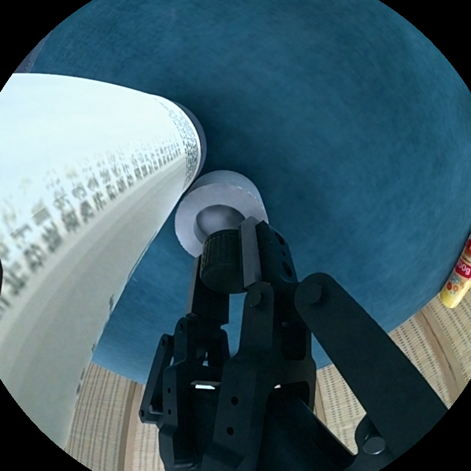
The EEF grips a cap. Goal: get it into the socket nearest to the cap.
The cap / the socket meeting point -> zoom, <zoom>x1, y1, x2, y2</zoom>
<zoom>160, 180, 280, 300</zoom>
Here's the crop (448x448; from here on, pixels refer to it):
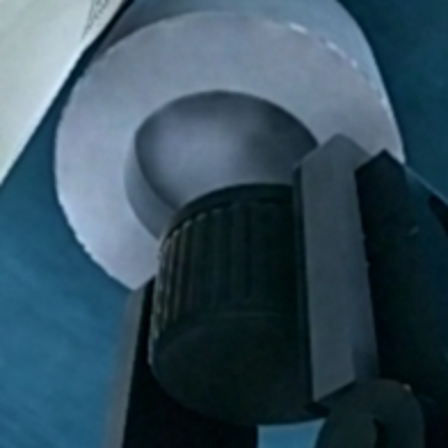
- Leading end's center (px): (266, 259)
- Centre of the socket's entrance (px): (226, 185)
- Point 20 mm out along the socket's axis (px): (217, 263)
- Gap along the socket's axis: 12.6 mm
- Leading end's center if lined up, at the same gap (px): (221, 231)
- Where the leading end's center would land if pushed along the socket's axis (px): (267, 211)
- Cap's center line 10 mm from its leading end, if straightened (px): (265, 304)
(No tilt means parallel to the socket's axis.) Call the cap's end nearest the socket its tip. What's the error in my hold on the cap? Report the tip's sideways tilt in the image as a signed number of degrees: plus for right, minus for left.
-2°
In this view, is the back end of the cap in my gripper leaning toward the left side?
No
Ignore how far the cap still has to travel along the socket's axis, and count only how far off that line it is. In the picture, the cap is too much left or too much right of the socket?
Too much right
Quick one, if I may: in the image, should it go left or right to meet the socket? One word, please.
left
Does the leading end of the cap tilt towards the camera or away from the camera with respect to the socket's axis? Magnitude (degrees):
12° towards
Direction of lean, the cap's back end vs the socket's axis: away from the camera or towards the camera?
Away
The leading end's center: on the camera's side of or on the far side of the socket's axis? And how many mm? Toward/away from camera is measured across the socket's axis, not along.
4.2 mm to the far side
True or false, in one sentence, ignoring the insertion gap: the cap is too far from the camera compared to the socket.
True, it is too far from the camera.
